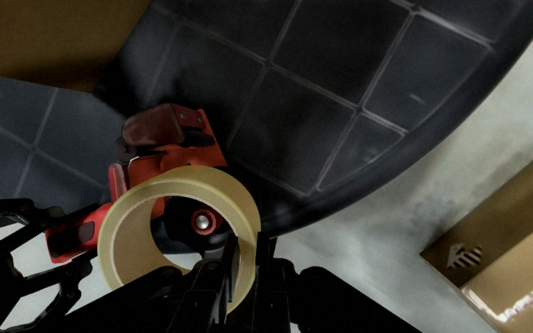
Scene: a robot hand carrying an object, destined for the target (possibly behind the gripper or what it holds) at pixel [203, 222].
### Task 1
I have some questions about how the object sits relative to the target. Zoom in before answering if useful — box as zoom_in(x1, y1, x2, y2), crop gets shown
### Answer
zoom_in(100, 120, 280, 300)
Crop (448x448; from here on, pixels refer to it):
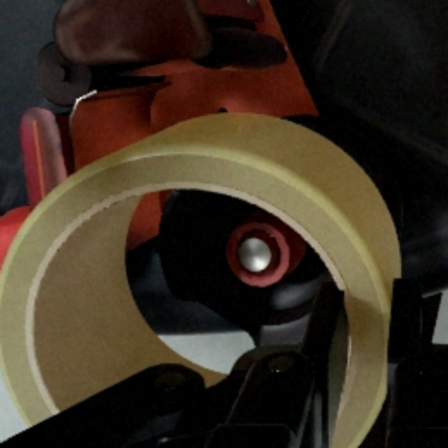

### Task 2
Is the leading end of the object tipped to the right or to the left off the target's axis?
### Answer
Left

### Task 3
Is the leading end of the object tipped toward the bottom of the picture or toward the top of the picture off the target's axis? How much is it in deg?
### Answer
Up, 4 degrees

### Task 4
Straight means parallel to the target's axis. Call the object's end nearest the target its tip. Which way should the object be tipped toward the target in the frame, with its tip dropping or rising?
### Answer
dropping

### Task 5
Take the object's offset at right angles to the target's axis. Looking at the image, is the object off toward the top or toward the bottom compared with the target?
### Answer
It's off toward the bottom of the image.

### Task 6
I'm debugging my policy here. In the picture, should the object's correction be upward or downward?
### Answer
Upward

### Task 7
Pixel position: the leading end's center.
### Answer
[245, 264]

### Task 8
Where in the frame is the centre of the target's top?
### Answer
[258, 254]

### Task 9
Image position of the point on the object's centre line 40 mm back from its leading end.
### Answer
[204, 325]

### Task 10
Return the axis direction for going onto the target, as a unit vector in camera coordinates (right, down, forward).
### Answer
[0.13, -0.10, 0.99]

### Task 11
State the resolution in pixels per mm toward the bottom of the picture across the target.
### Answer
3.0

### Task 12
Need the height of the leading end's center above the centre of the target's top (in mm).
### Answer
7.4 mm

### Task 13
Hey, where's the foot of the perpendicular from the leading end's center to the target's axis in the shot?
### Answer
[249, 261]

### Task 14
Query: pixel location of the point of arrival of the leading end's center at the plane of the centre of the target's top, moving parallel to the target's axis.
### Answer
[254, 257]
